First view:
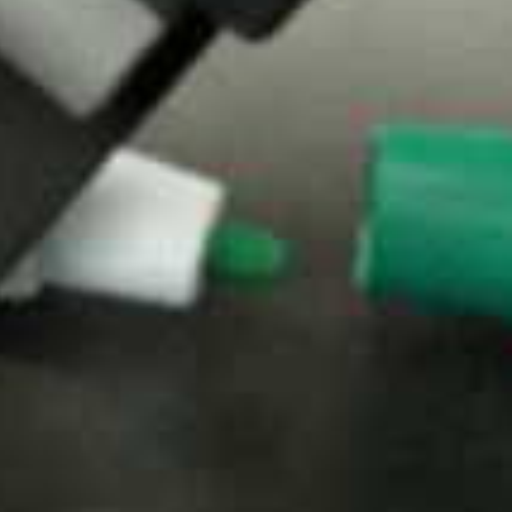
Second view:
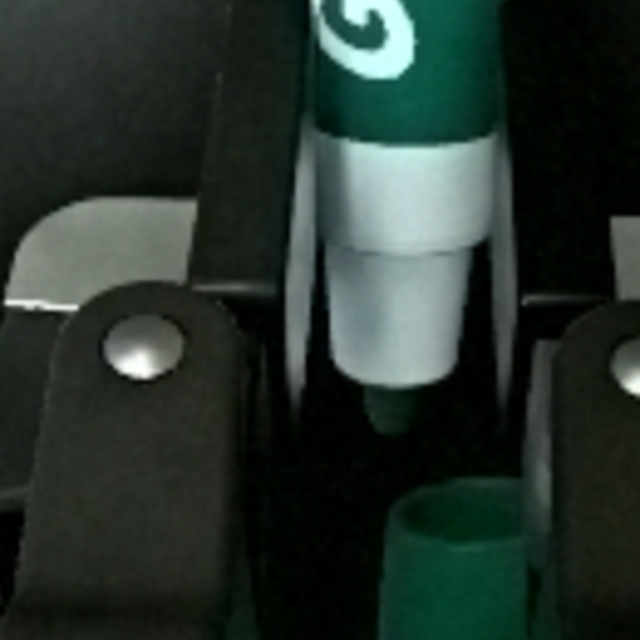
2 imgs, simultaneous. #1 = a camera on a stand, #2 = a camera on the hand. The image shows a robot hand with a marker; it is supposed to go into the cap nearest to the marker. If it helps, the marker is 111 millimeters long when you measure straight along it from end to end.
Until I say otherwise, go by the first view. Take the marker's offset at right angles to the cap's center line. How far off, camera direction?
5.6 mm too close to the camera.
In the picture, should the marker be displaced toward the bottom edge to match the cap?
No
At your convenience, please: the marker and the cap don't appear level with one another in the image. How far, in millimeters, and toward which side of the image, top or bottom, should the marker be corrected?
Toward the top, 6.1 mm
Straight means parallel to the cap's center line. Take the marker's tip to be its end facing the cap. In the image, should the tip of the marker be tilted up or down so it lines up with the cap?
up
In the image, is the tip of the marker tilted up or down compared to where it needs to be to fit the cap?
down
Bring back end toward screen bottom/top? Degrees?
Toward screen bottom, 9°
